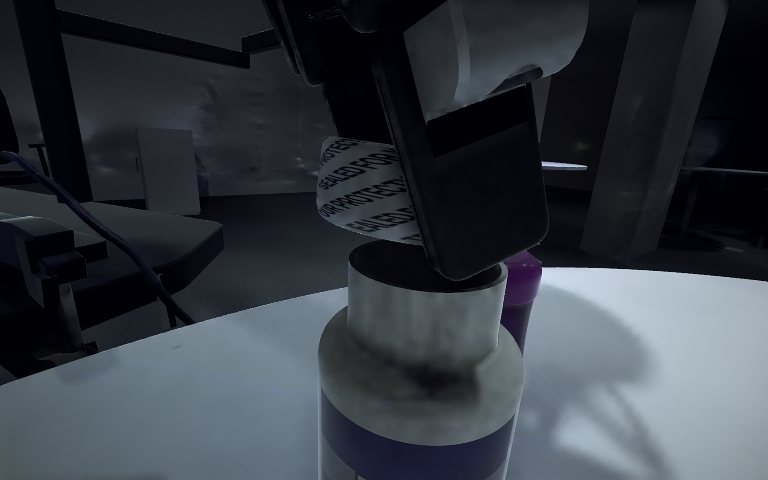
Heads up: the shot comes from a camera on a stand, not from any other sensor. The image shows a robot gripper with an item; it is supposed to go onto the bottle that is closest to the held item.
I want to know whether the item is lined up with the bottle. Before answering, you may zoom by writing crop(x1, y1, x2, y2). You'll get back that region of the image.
crop(220, 100, 600, 480)
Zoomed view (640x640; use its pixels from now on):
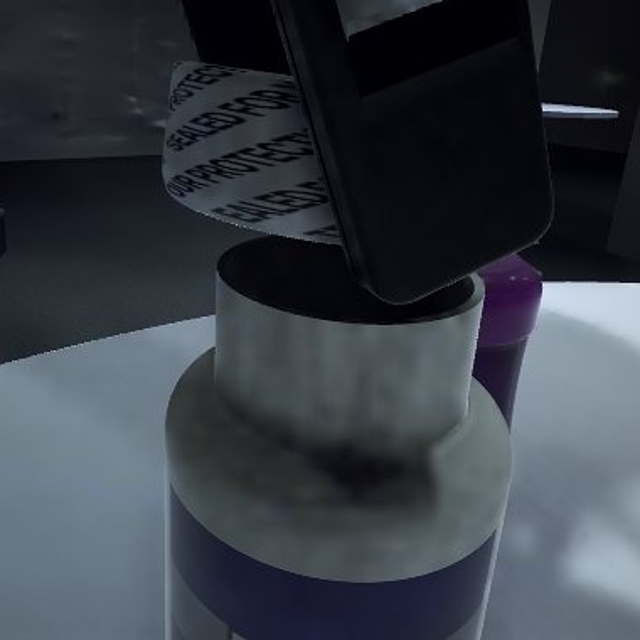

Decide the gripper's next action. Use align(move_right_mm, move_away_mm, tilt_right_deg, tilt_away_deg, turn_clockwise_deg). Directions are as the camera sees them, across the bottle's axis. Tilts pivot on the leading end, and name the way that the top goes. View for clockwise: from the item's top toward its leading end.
align(6.0, -6.6, -6, -2, 0)
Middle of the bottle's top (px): (347, 268)
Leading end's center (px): (307, 204)
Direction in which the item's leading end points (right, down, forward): [-0.15, 0.95, 0.26]
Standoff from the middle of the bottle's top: 6.5 mm
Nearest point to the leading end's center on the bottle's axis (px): (351, 219)
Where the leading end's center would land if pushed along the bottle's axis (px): (304, 249)
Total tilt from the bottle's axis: 6 degrees
